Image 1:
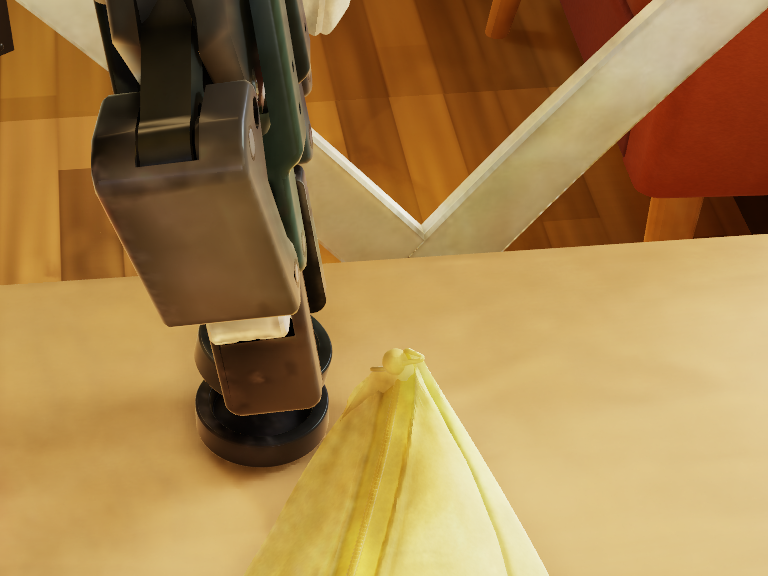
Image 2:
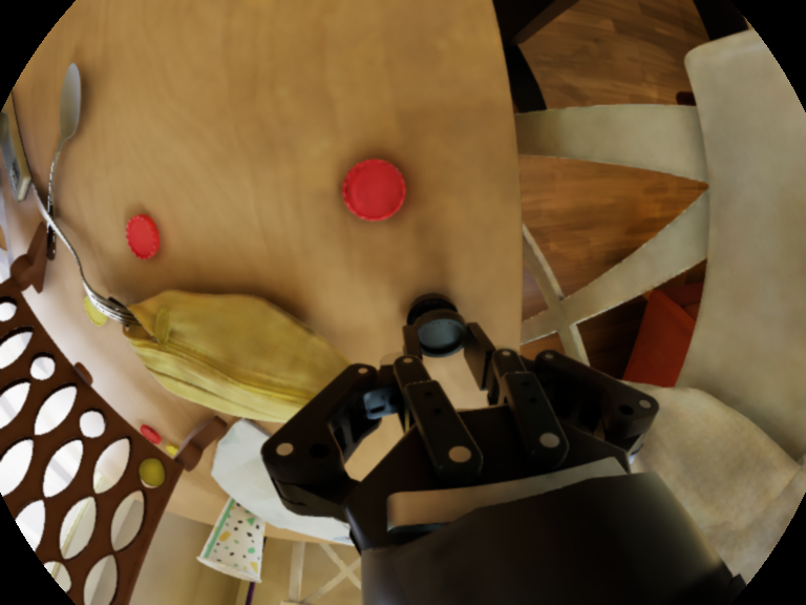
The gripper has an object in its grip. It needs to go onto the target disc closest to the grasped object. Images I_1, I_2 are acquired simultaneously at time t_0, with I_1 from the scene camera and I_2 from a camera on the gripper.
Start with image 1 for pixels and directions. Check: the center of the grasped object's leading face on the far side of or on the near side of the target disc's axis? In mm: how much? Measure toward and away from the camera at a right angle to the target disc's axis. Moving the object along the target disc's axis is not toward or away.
far side, 2.6 mm

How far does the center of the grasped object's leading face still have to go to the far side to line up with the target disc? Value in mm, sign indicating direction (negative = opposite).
-2.6

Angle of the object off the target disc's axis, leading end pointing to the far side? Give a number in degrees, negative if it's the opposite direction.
-1

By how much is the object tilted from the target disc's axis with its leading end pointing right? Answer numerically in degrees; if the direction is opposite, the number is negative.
-11
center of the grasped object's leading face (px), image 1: [260, 363]
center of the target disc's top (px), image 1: [261, 398]
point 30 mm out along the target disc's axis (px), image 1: [260, 302]
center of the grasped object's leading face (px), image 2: [439, 329]
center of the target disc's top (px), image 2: [433, 322]
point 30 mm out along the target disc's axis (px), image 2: [438, 353]
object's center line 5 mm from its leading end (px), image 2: [440, 336]
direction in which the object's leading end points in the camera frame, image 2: [-0.03, -0.63, 0.77]
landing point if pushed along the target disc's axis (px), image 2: [437, 321]
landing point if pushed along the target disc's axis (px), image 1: [261, 390]
